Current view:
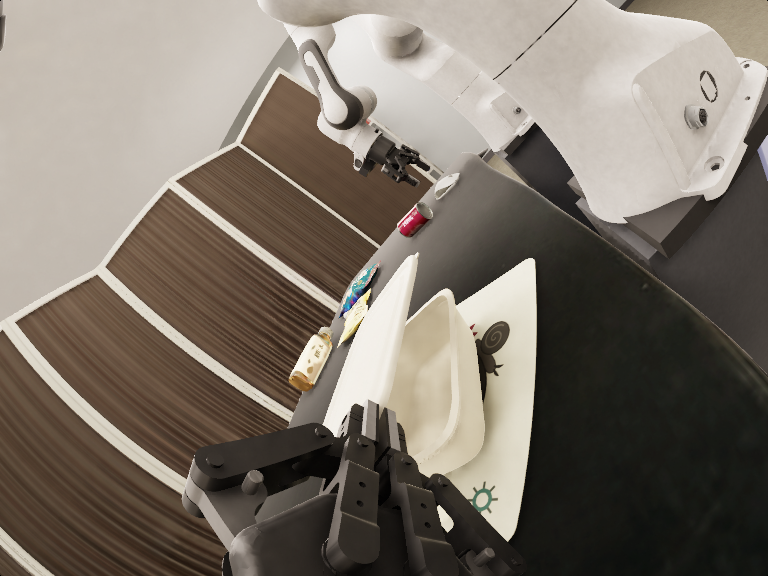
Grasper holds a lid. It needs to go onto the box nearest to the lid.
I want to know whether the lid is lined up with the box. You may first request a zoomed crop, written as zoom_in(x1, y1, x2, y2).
zoom_in(210, 180, 560, 530)
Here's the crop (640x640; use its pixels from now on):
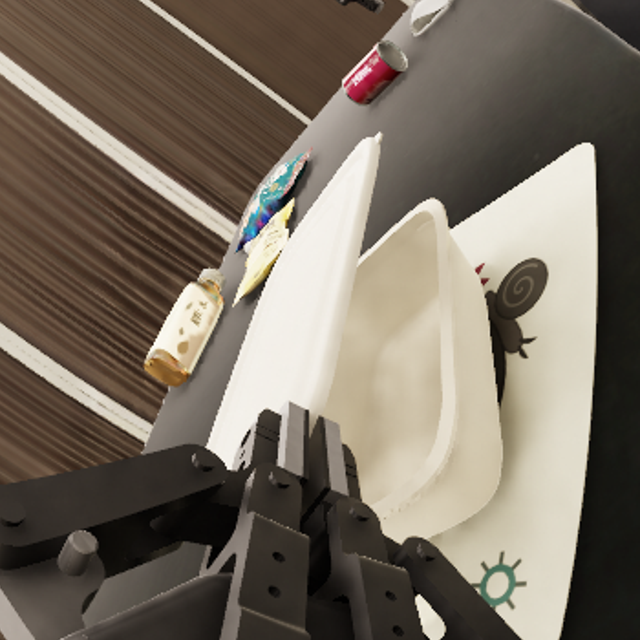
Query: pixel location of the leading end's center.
(292, 327)
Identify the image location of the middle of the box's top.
(355, 362)
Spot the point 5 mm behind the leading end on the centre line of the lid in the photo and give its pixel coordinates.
(282, 322)
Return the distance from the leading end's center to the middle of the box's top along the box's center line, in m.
0.0345 m
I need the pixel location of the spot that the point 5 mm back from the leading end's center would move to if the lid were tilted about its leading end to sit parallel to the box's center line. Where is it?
(283, 321)
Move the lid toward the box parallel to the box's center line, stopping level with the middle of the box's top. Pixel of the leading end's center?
(352, 366)
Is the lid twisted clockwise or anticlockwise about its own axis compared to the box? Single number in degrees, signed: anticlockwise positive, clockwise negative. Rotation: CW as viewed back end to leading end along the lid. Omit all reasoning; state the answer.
-8
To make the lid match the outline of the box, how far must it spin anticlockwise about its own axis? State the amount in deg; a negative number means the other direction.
8
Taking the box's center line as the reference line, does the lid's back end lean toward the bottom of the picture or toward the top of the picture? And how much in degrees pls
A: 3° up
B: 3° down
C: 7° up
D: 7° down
D
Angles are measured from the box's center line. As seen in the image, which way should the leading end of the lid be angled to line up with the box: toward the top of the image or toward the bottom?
bottom
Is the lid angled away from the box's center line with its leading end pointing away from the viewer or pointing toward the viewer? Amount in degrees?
toward, 5°
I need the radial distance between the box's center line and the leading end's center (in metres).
0.0021 m
